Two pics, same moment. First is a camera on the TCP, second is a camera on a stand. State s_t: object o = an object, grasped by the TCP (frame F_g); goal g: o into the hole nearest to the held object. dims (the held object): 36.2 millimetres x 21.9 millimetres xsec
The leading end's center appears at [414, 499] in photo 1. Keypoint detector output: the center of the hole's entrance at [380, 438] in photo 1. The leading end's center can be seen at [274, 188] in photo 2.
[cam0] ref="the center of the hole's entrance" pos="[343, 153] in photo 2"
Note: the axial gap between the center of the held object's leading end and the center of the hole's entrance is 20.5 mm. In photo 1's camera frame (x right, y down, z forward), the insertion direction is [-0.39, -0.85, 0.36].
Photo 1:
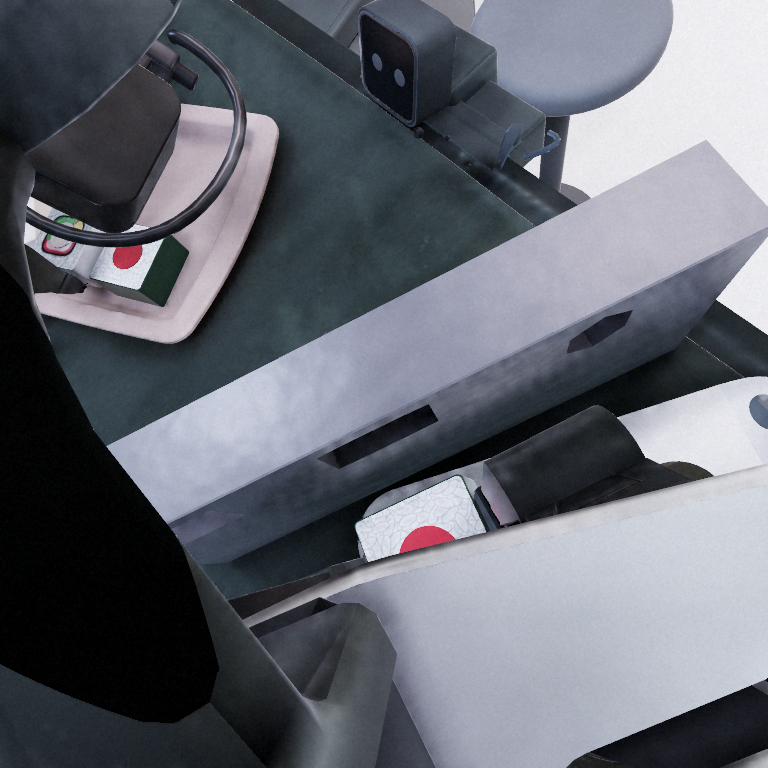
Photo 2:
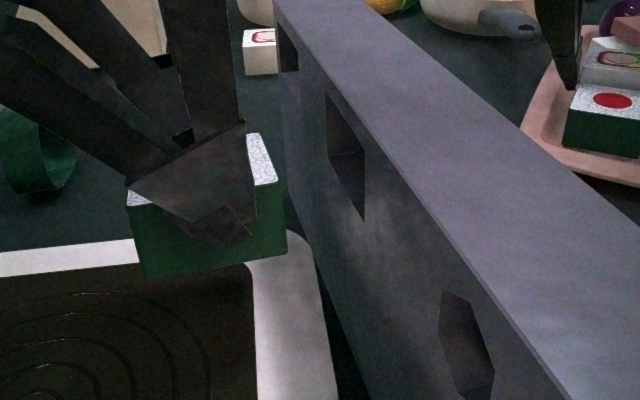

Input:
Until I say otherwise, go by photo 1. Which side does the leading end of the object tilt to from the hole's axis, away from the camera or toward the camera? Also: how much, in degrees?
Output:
Toward, 0.6 degrees
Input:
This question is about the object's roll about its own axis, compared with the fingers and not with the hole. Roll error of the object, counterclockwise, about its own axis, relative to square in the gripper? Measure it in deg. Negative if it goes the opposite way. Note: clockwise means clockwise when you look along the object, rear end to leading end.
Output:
4.6
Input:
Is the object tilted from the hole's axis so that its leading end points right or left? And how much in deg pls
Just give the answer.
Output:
Right, 0.9 degrees
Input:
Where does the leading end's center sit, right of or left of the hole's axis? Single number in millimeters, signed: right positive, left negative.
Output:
2.2
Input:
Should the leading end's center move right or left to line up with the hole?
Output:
Left
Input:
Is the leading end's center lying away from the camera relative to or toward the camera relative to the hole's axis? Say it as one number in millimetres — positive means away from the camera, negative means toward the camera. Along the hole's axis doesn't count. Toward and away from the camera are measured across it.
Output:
6.4
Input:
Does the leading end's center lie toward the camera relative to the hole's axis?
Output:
No
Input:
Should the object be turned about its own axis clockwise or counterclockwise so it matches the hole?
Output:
Clockwise
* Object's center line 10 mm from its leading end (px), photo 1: [427, 530]
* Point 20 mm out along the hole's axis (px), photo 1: [406, 497]
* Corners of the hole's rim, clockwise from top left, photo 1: [315, 458], [428, 403], [438, 421], [339, 469]
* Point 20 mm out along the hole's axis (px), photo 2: [273, 165]
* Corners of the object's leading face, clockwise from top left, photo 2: [260, 131], [281, 181], [289, 254], [268, 194]
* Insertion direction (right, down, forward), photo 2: [0.97, -0.17, 0.19]
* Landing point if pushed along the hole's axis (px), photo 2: [345, 176]
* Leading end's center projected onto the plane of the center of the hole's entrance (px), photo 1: [389, 441]
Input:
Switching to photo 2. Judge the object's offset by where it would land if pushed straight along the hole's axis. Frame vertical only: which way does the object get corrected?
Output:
Toward the top
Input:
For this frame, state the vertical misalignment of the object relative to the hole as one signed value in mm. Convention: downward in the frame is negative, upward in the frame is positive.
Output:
-6.4 mm
